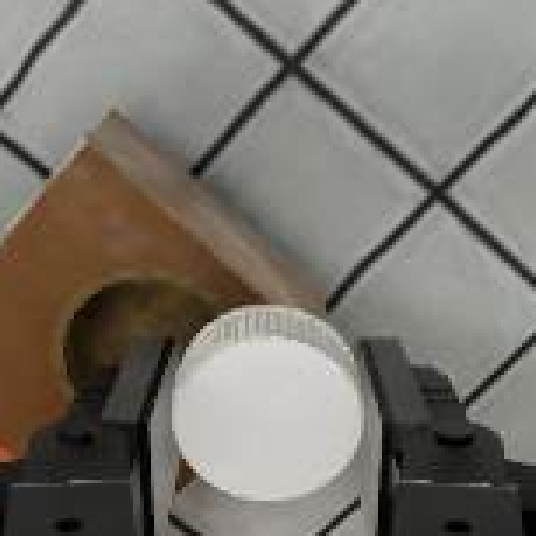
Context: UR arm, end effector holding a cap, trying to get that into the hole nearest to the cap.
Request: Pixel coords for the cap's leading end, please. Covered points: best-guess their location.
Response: x=267, y=387
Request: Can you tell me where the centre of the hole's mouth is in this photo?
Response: x=148, y=359
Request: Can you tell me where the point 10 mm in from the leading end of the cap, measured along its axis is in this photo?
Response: x=268, y=417
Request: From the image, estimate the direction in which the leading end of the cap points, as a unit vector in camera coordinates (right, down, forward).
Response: [0.00, -0.36, 0.93]
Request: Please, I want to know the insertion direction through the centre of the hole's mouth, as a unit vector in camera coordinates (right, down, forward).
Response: [0.00, -0.39, 0.92]
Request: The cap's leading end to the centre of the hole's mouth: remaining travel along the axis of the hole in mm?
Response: 14.8 mm
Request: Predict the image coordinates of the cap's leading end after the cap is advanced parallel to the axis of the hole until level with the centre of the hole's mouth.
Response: x=268, y=346
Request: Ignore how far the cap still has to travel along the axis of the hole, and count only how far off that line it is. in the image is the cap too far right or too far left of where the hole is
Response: too far right
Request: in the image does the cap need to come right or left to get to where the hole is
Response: left
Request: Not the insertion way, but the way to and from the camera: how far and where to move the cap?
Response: 5.7 mm farther from the camera
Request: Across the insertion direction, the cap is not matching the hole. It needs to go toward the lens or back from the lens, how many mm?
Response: Back from the lens, 5.7 mm.
